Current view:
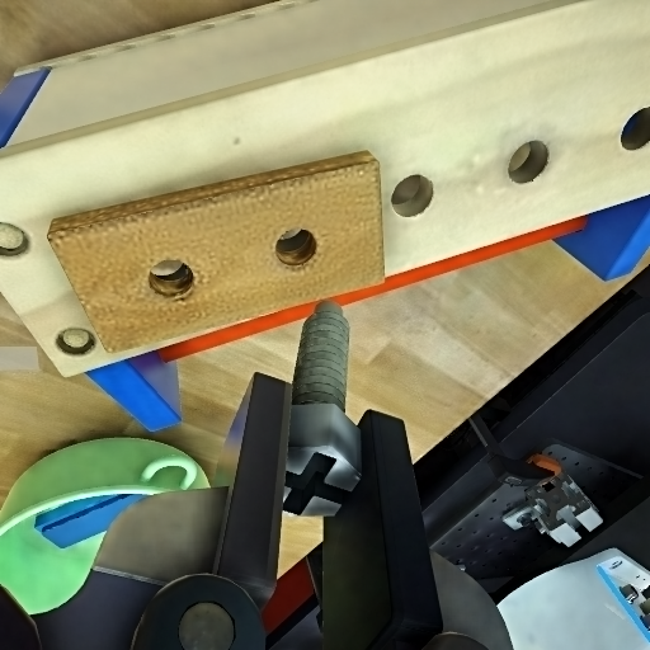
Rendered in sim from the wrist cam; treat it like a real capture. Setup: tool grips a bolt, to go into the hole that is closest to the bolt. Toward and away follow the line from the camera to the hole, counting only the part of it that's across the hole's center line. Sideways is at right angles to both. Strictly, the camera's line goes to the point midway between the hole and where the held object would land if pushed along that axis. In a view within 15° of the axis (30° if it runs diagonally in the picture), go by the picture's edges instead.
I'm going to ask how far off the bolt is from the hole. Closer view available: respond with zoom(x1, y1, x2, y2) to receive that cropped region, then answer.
zoom(230, 200, 540, 510)
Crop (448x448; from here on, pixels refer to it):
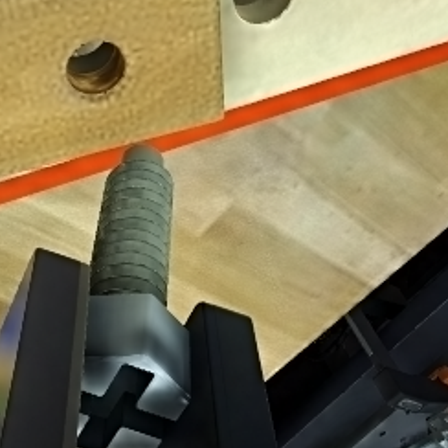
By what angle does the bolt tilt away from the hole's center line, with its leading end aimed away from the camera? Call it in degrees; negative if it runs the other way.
+10
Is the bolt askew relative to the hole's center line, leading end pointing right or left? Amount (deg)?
17° right
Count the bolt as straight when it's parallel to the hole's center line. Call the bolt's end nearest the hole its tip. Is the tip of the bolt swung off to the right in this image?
Yes.
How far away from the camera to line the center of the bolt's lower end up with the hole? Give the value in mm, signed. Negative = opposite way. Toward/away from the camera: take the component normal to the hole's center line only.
+0.2
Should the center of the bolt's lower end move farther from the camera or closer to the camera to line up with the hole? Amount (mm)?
0.2 mm farther
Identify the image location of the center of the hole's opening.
[96, 69]
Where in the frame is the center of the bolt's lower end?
[142, 161]
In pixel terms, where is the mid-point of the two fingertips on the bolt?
[114, 341]
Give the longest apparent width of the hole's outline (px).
60
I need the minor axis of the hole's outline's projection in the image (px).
52
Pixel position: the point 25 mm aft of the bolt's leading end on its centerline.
[130, 258]
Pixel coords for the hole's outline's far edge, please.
[107, 92]
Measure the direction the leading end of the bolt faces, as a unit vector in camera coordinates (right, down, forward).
[0.07, -0.57, 0.82]
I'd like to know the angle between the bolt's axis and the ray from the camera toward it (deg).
34
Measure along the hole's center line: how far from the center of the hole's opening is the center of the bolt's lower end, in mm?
33.0 mm
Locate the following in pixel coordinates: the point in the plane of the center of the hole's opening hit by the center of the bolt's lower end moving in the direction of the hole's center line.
[98, 67]
